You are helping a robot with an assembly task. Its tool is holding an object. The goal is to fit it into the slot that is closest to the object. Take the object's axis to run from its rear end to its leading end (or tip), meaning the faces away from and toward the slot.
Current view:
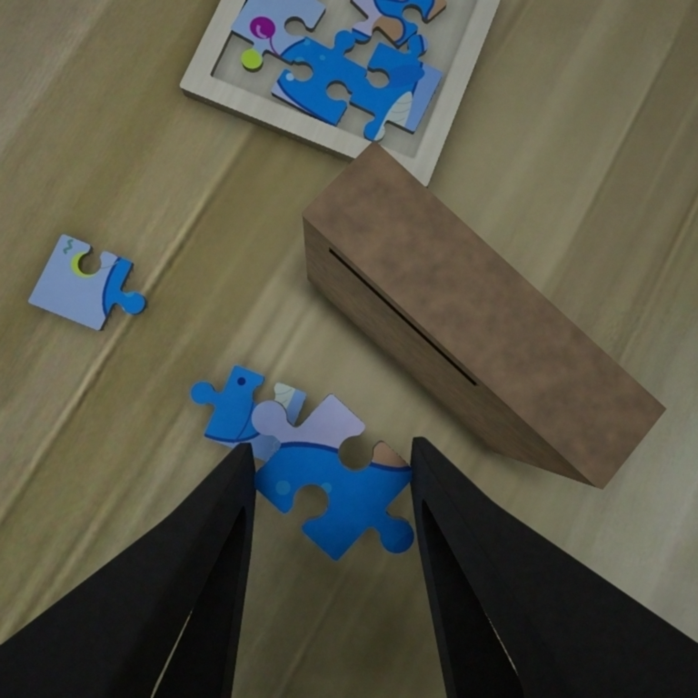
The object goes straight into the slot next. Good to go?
No. Swing the object's rear end 5° to the near side, pivoting on its leading end. Roll it 2° counterclockwise, as seen from its rear end. Shift the object 15 mm left and 1 mm to the far side. Then push it straight in.
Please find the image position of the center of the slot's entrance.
(402, 317)
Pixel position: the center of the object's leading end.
(374, 432)
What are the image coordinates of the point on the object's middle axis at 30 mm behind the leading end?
(293, 519)
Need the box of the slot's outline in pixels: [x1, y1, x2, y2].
[328, 246, 479, 386]
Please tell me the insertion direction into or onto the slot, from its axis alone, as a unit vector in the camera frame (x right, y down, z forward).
[0.68, -0.73, 0.12]
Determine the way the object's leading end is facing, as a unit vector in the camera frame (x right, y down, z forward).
[0.68, -0.73, 0.03]
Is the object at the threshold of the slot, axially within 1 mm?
no
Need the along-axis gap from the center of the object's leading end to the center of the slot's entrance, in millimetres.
28 mm
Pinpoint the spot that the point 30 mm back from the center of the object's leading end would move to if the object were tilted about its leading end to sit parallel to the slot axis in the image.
(292, 523)
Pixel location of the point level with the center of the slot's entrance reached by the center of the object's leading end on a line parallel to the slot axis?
(444, 353)
